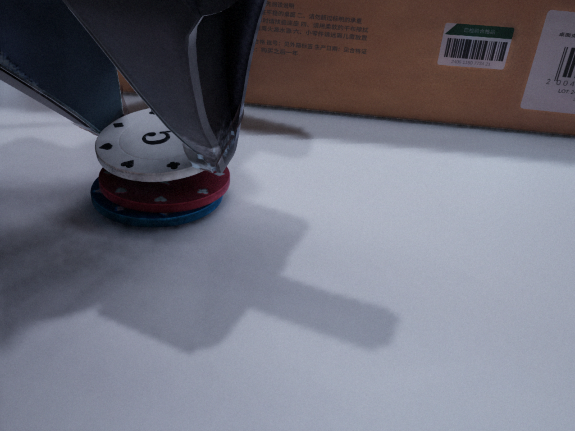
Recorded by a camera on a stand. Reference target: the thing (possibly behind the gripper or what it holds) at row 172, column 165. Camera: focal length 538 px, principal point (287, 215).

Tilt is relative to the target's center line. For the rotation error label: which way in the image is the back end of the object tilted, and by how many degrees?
Left, 6.0°

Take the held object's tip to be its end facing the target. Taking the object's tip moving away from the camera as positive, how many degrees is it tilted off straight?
6.8°

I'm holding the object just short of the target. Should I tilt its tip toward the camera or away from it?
Toward the camera.
